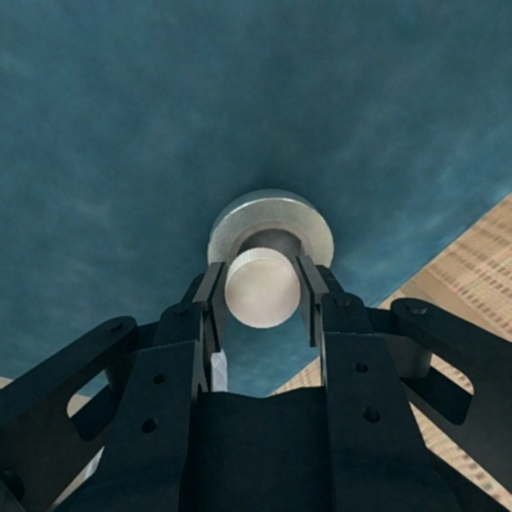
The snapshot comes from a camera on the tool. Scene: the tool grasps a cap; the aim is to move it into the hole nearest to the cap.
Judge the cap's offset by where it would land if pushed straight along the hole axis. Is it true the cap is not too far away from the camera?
No
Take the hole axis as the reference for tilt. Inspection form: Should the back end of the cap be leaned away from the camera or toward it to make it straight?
The back end should be leaned 18° away from the camera.
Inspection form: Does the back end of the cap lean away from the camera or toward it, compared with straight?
The back end leans 18° toward the camera.
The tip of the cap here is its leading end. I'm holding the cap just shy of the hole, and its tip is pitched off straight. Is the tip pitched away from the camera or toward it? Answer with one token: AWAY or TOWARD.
AWAY
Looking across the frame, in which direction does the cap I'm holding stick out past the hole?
To the left.
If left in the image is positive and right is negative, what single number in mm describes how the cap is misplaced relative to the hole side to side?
+6.9 mm
